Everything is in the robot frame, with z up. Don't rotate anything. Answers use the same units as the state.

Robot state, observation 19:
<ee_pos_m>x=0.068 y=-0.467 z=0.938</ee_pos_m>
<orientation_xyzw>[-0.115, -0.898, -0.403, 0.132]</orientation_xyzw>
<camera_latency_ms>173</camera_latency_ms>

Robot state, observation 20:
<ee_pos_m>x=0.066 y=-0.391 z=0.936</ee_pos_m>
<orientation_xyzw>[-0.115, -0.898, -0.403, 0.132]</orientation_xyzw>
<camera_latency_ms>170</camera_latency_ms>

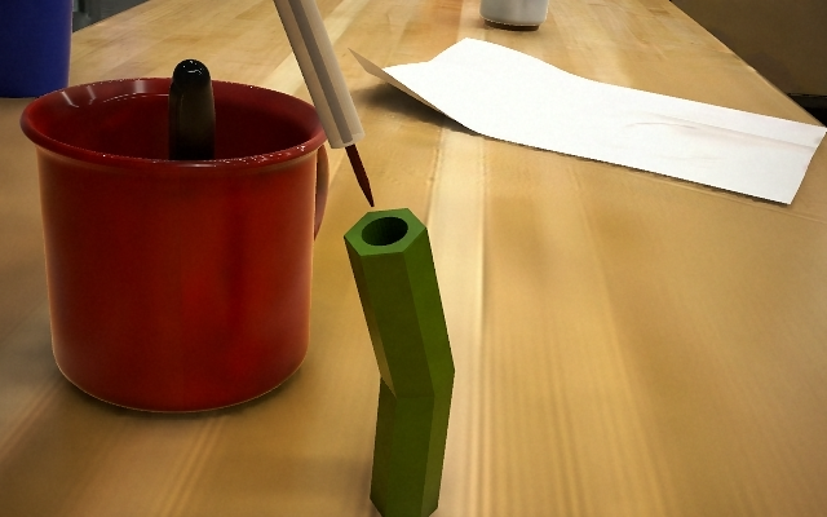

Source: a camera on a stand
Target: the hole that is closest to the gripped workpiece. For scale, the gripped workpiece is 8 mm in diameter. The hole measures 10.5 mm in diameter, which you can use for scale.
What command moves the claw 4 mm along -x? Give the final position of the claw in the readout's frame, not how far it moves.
x=0.062 y=-0.391 z=0.936

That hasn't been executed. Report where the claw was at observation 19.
x=0.068 y=-0.467 z=0.938
